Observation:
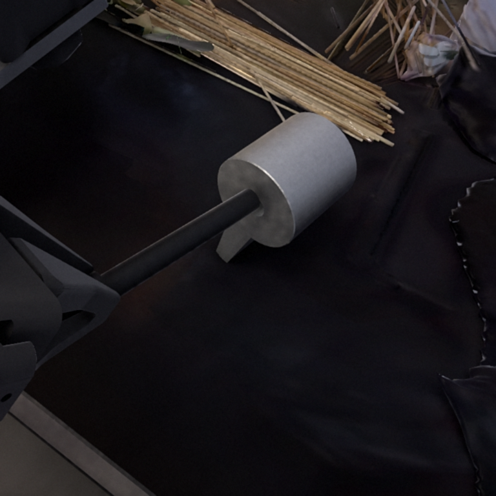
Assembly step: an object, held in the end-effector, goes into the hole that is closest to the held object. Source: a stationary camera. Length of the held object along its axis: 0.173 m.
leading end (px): (251, 199)
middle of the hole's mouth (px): (253, 205)
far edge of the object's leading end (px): (245, 203)
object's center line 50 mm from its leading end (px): (178, 243)
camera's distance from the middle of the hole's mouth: 26.6 cm

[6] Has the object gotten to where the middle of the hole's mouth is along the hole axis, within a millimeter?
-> no
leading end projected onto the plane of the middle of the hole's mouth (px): (258, 193)
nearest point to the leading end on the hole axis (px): (246, 210)
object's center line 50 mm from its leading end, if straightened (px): (181, 252)

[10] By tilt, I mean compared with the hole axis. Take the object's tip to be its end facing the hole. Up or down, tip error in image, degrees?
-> Down 5°

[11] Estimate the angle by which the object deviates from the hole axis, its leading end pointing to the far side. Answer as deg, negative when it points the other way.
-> +4

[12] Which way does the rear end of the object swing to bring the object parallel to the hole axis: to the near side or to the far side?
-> far side

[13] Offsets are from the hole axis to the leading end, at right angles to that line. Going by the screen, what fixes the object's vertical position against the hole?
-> Bring it lower

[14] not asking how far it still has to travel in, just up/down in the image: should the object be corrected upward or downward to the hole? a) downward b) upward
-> a

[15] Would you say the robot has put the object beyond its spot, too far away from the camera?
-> No

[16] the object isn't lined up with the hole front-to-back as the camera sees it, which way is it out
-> forward, toward the camera
